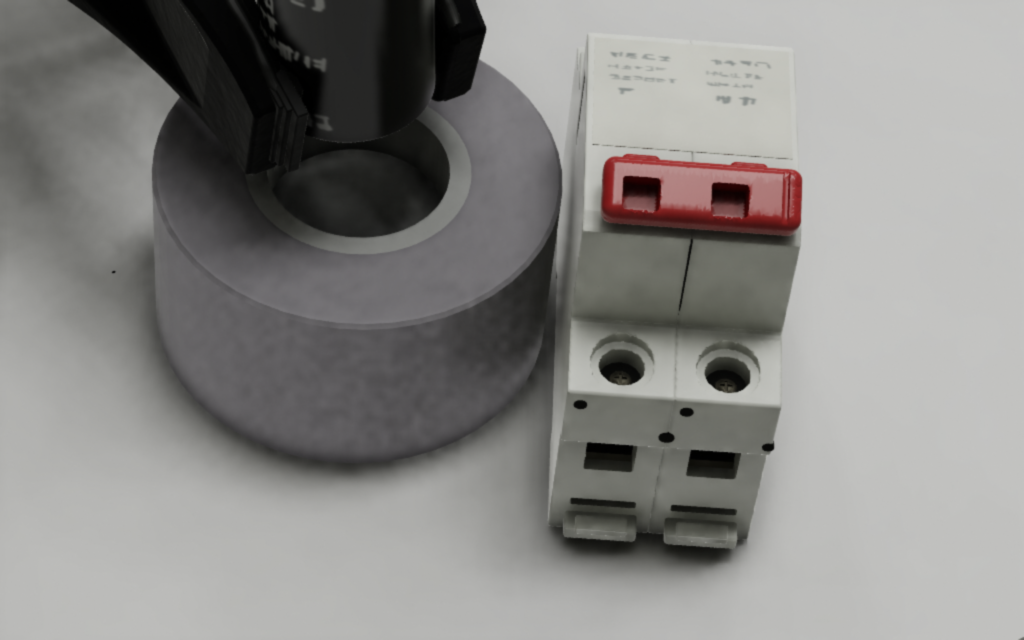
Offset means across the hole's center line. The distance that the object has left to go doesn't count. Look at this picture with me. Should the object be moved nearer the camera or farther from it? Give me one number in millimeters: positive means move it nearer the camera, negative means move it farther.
+1.1 mm
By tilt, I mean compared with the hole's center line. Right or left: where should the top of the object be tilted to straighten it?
right
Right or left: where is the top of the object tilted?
left
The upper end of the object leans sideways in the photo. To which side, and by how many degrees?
Left, 3.6°
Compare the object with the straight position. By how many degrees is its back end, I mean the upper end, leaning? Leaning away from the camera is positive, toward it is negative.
+1.7°
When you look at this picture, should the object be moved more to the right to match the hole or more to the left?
right
